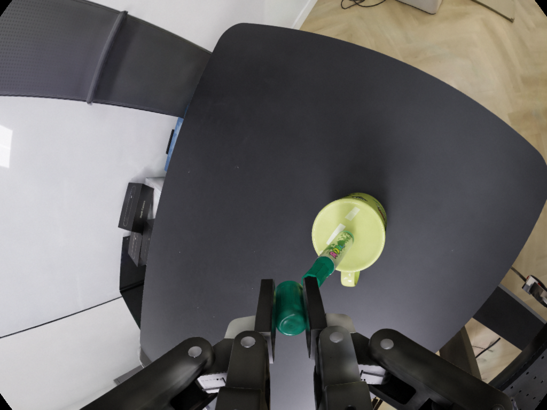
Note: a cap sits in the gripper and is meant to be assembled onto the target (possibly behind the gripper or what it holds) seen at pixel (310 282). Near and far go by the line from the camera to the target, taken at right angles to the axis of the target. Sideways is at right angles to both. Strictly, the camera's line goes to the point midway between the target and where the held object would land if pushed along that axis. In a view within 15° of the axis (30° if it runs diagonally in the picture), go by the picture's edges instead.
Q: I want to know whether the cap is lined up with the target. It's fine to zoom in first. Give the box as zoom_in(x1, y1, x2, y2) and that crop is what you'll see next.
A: zoom_in(210, 240, 330, 360)
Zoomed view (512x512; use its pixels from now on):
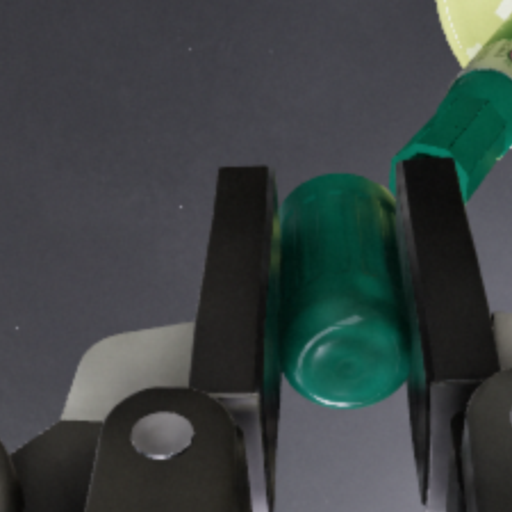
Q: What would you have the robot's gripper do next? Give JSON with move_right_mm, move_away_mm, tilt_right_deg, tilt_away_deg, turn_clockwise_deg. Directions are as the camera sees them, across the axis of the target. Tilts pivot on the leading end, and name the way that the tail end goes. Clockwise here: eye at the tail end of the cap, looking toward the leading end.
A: {"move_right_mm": 5.0, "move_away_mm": -3.4, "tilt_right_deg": -20, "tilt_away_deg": 18, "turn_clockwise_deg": 0}
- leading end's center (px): [339, 228]
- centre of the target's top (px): [427, 182]
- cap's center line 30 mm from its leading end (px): [349, 350]
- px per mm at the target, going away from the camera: 5.7
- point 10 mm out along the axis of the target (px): [403, 210]
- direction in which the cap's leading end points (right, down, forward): [0.03, -0.08, 1.00]
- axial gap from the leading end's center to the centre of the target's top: 18.5 mm
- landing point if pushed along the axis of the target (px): [390, 175]
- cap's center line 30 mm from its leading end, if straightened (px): [225, 341]
